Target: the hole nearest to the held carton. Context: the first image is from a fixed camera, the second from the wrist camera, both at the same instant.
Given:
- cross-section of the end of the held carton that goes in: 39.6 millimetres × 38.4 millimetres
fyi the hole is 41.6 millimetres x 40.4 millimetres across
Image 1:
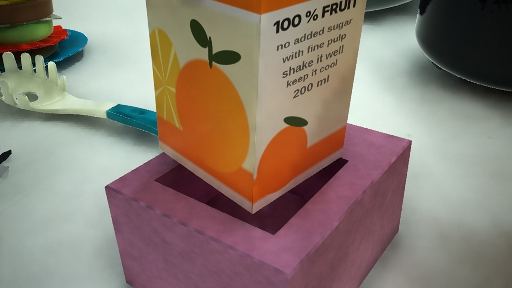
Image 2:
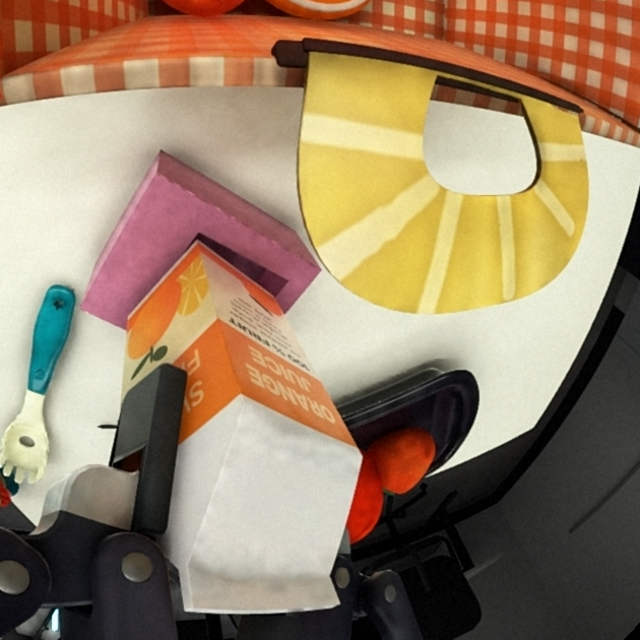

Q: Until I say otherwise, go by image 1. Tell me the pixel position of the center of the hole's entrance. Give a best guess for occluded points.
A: [253, 170]
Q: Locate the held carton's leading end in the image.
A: [251, 152]
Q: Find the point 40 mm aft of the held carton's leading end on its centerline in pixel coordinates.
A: [256, 18]
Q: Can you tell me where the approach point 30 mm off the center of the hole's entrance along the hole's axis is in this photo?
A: [250, 71]
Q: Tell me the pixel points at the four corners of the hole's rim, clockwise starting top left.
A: [151, 180], [240, 125], [351, 160], [273, 235]
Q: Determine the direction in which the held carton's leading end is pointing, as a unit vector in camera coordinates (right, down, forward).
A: [-0.03, 0.84, 0.54]
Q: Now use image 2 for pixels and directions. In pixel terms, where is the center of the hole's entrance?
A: [214, 299]
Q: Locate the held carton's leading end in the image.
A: [201, 306]
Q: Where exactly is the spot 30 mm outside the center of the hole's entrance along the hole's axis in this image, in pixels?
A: [223, 352]
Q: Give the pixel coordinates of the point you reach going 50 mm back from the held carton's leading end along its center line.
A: [224, 403]
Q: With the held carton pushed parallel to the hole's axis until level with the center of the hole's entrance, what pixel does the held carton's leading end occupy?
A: [200, 302]
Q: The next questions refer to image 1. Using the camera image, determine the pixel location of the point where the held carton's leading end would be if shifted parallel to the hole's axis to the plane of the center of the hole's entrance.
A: [251, 161]
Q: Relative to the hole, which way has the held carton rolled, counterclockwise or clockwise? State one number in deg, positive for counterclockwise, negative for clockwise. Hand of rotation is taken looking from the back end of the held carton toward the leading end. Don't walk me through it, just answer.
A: -8.8
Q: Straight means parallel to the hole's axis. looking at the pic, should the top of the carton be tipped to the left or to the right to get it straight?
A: left
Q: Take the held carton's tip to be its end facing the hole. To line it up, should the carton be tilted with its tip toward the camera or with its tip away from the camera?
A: Tilt it 3.2° with its tip toward the camera.
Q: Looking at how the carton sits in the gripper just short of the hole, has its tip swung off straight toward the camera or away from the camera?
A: Its tip has swung 3.2° away from the camera.
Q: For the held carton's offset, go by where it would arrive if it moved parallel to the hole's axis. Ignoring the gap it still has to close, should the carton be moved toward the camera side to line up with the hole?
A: Yes
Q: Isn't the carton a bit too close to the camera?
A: No
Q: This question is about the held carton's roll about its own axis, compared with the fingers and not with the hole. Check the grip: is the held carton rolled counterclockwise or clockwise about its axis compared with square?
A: clockwise
